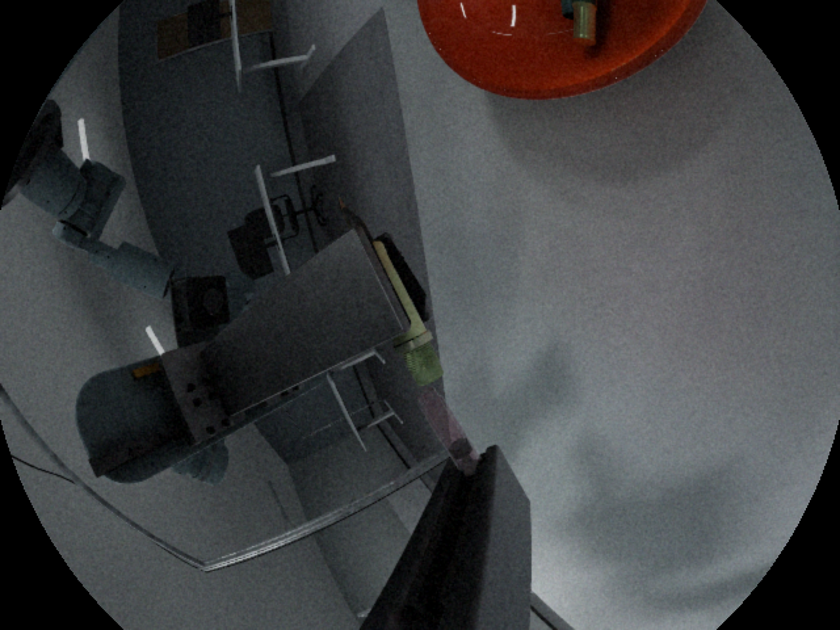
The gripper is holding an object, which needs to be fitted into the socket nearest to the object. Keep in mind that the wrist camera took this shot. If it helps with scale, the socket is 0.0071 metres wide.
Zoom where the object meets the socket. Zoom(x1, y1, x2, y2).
zoom(370, 350, 510, 490)
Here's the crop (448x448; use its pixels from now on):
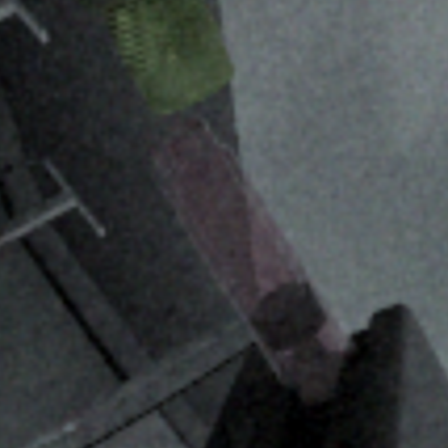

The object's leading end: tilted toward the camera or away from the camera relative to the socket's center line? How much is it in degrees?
3° toward

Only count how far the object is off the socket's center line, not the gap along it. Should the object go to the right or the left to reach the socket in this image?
The right

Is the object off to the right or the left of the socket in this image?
The left

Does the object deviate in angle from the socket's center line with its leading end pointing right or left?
left
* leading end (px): [175, 134]
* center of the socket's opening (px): [194, 93]
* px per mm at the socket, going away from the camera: 2.3
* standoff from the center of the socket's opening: 2.6 mm
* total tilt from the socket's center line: 5°
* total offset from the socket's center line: 3.1 mm
